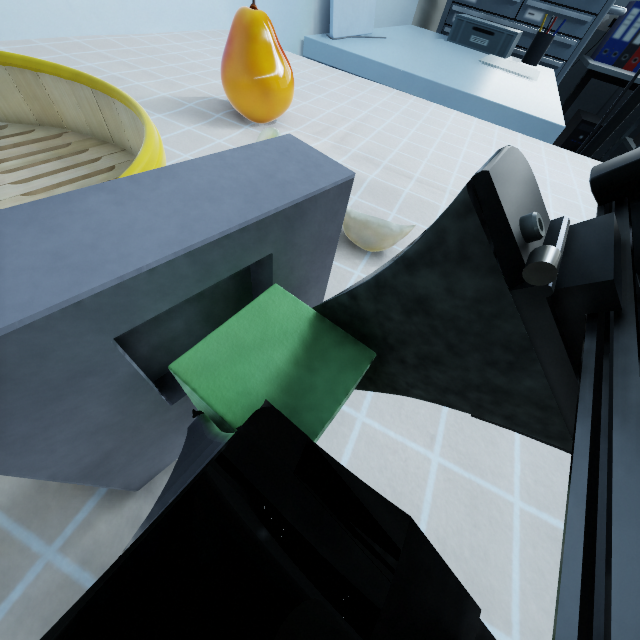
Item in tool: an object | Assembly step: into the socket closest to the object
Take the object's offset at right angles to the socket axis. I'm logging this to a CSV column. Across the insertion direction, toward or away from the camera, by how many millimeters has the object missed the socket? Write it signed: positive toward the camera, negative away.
-7.1

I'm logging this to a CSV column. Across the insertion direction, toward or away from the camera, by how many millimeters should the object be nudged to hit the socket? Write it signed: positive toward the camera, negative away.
7.1

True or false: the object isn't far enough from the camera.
False

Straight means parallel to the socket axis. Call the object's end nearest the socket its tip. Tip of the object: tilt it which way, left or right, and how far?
6° to the right
